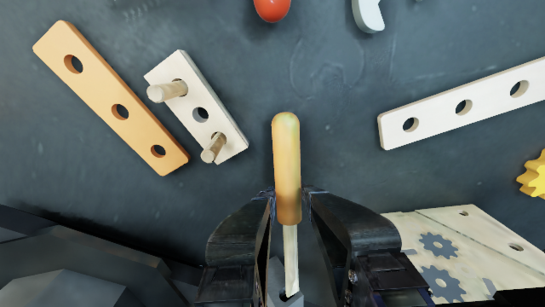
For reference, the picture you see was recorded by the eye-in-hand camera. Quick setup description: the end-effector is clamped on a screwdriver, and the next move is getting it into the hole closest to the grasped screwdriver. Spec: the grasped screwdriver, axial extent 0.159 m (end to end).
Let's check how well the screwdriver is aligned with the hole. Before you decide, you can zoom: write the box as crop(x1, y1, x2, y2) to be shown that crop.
crop(250, 207, 350, 307)
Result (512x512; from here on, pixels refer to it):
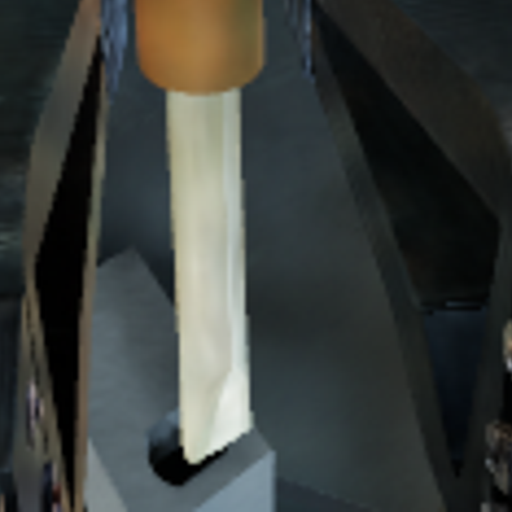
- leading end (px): [217, 441]
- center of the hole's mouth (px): [186, 440]
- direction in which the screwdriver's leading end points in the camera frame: [0.06, 0.97, 0.24]
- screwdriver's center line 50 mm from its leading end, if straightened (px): [209, 252]
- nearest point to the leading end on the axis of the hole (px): [184, 415]
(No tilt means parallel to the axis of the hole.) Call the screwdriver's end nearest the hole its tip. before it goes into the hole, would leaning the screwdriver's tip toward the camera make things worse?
yes
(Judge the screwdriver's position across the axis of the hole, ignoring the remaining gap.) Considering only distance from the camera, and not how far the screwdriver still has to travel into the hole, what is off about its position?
It is too close to the camera
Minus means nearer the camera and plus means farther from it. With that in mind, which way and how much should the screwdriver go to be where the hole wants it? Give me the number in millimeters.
+4.2 mm
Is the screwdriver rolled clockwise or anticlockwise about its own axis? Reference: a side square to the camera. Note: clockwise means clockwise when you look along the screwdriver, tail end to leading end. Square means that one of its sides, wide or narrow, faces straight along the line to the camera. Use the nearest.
anticlockwise
